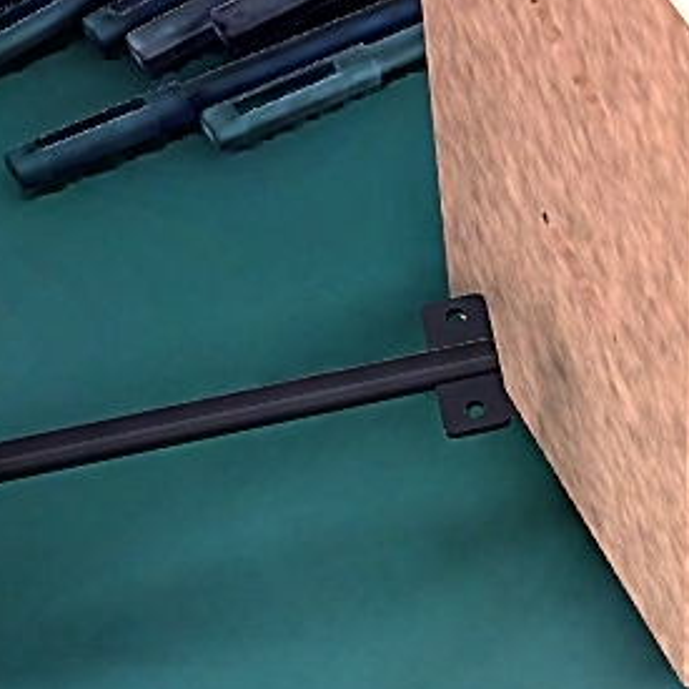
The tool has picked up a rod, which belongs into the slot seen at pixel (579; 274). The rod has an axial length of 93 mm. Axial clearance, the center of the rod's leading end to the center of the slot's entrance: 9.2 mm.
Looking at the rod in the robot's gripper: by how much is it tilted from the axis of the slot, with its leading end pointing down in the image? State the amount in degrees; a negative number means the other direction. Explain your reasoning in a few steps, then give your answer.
Leading end at (498,356)
50 mm back along its center line: (40,453)
If it were straight, that would be at (50,514)
The difference has a component of 60.5 px up in the image
At about 9.53 px/mm, that's 60.5 / 9.53 = 6.3 mm
Its back end leans asin(6.3 / 50) = 7° that way, so its leading end points down in the image
Final answer: 7
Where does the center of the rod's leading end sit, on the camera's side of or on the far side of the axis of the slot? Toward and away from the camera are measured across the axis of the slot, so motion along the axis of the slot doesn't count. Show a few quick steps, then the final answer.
Leading end at (498,356), slot at (579,274)
Gap along the axis ≈ 9.2 mm
Pushed straight in, it lands at (574,329)
Its miss has a component of 22.9 px away from the camera
Scale that way ≈ 2.47 px/mm
Offset = 22.9 / 2.47 = 9.3 mm
Final answer: Far side
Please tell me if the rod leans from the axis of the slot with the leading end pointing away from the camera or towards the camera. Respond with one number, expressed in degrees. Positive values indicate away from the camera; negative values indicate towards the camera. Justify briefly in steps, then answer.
If it were straight, the rod would be seen about 76° from end-on
It's seen about 90° from end-on
Its back end leans 90 - 76 = 14° away from the camera, so its leading end points towards the camera
Final answer: -14
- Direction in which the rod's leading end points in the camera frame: [0.97, -0.22, 0.13]
